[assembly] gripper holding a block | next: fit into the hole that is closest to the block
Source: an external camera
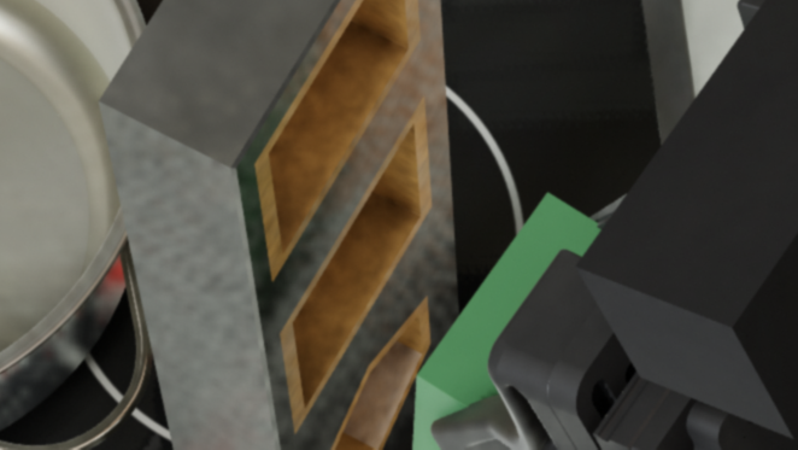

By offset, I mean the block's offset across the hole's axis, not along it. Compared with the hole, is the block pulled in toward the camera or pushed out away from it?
Pulled in

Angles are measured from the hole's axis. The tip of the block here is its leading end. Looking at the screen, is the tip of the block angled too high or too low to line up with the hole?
Too high
